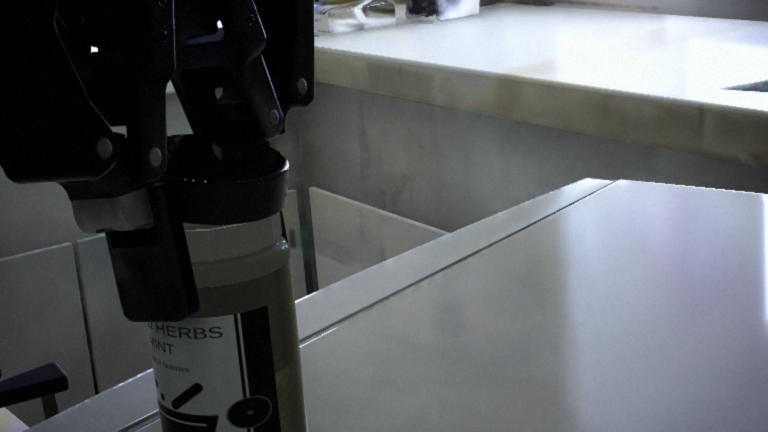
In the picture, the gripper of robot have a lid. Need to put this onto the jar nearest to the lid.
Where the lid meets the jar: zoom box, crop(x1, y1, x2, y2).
crop(80, 50, 310, 280)
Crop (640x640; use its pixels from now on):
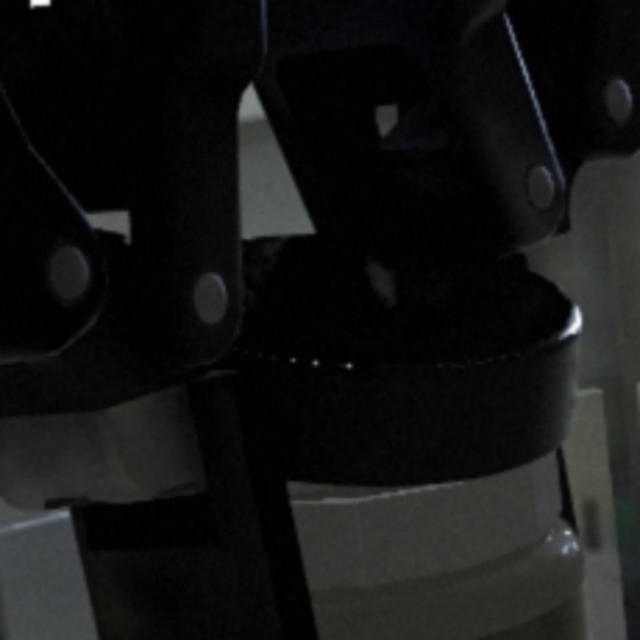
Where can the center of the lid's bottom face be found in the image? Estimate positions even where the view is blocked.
[351, 408]
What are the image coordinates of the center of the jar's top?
[361, 448]
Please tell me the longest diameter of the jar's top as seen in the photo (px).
386 px
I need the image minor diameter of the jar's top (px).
99 px
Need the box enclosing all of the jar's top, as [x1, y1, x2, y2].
[167, 397, 551, 504]
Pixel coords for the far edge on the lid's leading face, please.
[346, 338]
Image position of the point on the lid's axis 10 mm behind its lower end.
[356, 313]
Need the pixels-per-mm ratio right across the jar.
10.0
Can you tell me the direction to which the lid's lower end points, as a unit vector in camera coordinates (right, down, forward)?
[-0.10, 0.94, 0.34]
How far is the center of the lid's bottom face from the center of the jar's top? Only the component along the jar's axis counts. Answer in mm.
4.2 mm
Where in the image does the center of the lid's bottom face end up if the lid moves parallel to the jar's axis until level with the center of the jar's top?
[356, 448]
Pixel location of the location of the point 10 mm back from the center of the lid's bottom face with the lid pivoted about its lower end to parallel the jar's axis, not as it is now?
[340, 311]
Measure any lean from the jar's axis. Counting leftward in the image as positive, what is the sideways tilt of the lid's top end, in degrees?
-9°
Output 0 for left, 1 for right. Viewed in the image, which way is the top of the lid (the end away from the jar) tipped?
1
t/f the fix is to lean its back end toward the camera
false
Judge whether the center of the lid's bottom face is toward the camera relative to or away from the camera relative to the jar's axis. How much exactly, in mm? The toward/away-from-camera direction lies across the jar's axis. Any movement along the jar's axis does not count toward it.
Away, 0.1 mm
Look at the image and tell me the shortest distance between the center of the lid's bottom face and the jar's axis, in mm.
0.5 mm
